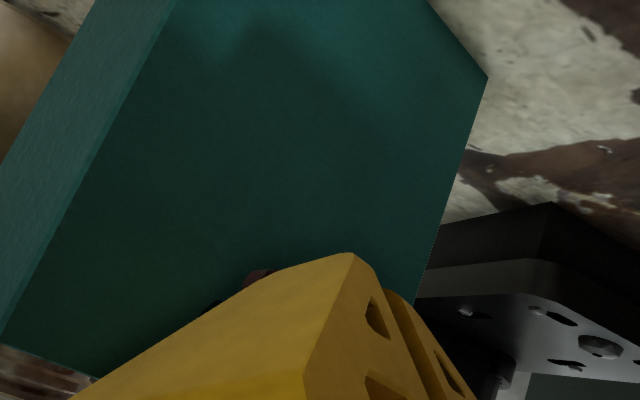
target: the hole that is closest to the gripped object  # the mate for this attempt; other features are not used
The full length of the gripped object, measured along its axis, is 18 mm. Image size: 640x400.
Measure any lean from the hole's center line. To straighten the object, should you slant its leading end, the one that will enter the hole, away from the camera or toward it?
away
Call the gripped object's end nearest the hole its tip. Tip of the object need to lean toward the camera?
No
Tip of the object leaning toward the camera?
Yes
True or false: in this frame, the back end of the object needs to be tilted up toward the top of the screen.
False
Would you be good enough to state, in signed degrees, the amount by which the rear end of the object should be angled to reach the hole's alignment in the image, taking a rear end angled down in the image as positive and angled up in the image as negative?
+10.2°
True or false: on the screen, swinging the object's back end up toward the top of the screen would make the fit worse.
True
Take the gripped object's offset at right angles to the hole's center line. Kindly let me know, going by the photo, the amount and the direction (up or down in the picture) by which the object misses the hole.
Up, 5.9 mm
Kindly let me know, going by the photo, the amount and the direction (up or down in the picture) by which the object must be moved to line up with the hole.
Down, 5.9 mm
